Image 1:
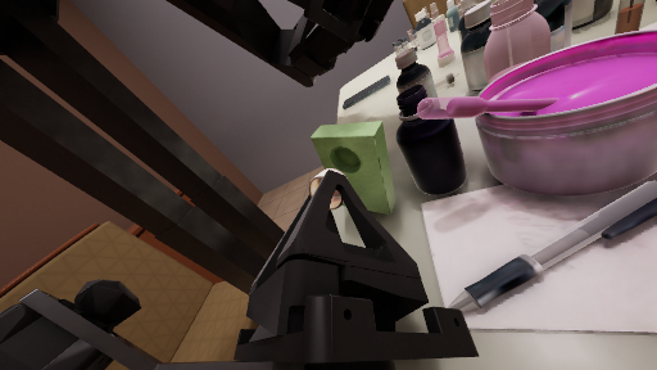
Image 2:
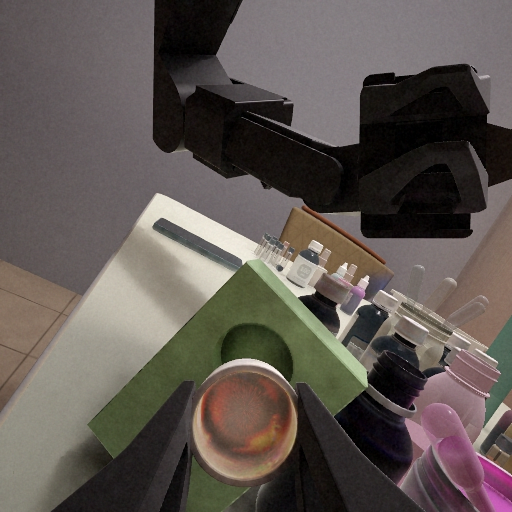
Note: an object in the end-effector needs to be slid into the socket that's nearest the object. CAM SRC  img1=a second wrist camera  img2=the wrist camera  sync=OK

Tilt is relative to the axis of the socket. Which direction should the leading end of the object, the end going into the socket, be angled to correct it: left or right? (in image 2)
right

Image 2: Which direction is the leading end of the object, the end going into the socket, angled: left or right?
left

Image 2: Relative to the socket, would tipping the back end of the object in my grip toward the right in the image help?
No

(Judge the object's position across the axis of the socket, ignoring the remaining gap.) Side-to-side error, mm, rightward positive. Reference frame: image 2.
6.9 mm

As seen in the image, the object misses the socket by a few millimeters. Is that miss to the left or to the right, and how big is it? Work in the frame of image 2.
To the right, 6.9 mm

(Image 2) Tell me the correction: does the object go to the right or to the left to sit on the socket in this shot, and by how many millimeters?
To the left, 6.9 millimeters

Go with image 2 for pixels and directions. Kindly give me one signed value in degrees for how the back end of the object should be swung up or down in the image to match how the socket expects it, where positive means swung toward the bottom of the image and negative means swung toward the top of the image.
+7.5°

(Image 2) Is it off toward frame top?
No

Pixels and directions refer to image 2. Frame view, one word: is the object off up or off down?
down

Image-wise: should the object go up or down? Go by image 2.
Up
